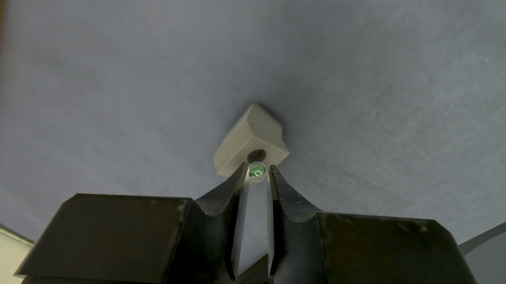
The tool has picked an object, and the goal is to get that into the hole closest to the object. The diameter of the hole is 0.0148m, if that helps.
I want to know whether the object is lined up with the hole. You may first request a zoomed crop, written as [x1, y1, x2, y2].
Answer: [210, 120, 310, 220]
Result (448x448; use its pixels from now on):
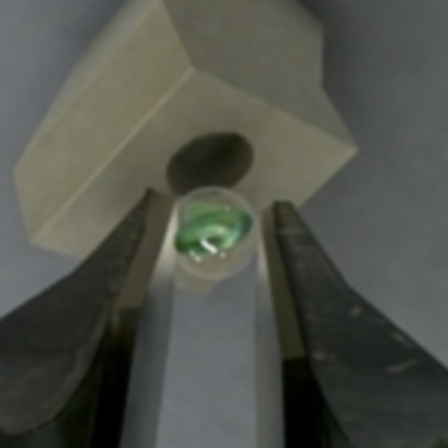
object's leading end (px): (199, 195)
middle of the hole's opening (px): (210, 165)
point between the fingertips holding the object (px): (215, 191)
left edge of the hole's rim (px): (167, 183)
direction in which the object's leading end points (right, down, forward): [-0.28, -0.77, 0.58]
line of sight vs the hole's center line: 49°
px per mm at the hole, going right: 6.3
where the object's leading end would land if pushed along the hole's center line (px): (191, 175)
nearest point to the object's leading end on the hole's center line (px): (218, 185)
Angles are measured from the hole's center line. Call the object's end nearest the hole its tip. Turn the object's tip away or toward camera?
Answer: away
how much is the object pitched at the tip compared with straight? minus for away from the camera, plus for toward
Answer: +9°
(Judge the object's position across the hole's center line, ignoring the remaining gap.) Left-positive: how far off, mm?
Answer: 3.3 mm
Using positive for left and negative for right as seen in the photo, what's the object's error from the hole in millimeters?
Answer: +3.3 mm
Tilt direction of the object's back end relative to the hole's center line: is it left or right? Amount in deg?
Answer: left, 3°
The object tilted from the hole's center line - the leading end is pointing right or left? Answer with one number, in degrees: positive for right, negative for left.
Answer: 3
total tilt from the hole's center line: 10°
